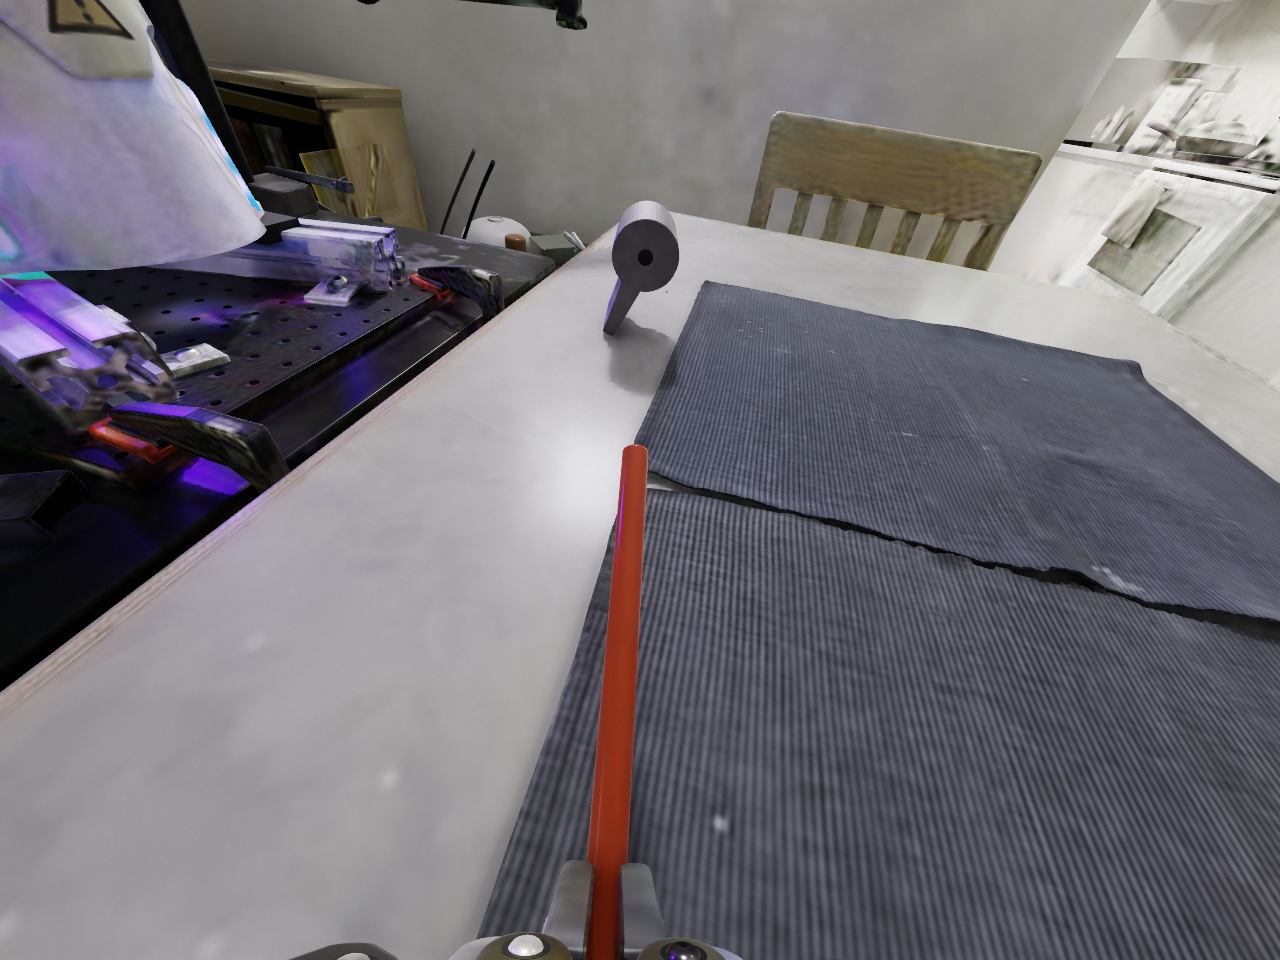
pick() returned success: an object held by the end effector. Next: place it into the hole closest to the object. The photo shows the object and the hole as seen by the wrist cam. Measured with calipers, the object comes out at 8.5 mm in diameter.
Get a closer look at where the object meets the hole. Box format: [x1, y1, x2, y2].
[400, 130, 810, 540]
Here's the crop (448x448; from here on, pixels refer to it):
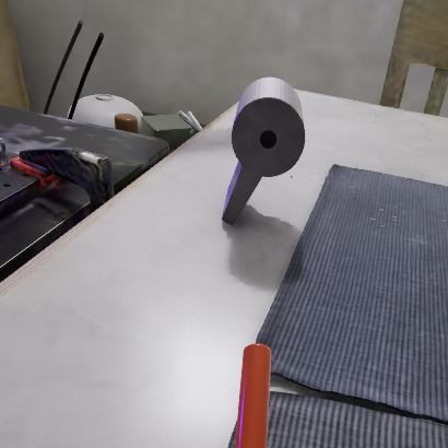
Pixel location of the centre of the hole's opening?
[268, 139]
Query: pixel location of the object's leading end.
[257, 351]
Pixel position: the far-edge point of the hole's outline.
[267, 148]
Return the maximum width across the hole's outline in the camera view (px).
18
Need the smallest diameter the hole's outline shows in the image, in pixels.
17
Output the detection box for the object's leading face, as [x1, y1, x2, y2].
[243, 343, 271, 359]
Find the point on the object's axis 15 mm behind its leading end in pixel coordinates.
[254, 395]
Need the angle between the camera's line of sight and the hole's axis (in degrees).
16
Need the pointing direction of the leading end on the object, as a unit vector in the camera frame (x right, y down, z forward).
[0.05, -0.86, 0.50]
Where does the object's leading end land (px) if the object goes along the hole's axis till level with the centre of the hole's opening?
[268, 129]
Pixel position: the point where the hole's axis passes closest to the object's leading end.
[256, 367]
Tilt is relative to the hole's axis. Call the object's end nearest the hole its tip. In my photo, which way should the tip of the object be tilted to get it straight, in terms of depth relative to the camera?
Away from the camera
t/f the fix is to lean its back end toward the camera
true
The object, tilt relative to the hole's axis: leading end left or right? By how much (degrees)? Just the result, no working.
1 degree right
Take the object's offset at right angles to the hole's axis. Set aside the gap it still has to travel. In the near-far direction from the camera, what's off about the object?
It's too near the camera.
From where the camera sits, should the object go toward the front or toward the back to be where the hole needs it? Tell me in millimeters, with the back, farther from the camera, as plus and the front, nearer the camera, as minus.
+6.3 mm
